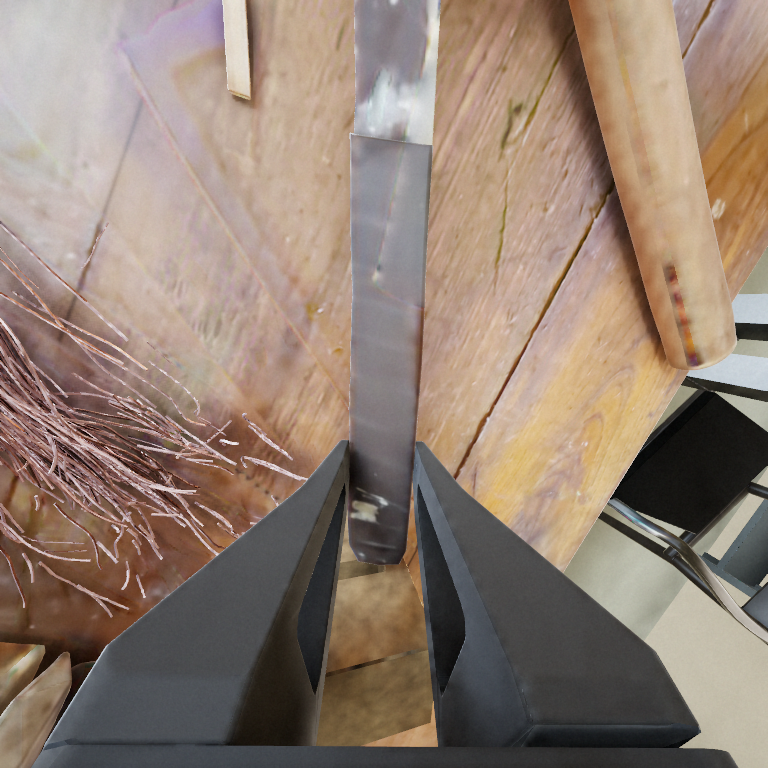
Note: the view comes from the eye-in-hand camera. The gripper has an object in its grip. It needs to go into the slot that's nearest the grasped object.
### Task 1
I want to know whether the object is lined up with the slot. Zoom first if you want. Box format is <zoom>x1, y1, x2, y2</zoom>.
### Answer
<zoom>250, 330, 540, 620</zoom>
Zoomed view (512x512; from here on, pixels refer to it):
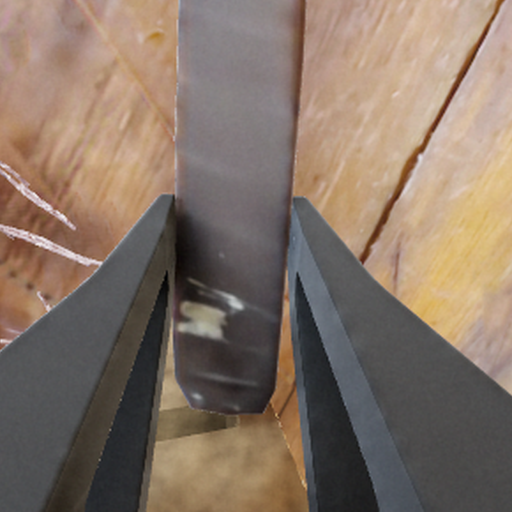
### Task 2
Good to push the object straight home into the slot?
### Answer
Not yet. Twist the object 24 degrees counterclockwise, as seen from its rear end. Shift the object 0.010 m left. Then guide it straight in.
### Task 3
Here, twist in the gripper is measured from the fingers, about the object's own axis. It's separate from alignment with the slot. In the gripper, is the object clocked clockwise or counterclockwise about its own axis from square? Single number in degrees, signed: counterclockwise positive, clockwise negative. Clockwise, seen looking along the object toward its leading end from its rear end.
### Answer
-10
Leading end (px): [221, 410]
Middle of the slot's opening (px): [176, 422]
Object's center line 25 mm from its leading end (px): [225, 315]
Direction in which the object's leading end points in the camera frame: [-0.04, 0.97, 0.25]
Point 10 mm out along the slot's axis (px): [177, 385]
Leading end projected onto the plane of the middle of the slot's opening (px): [220, 421]
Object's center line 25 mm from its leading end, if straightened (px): [225, 314]
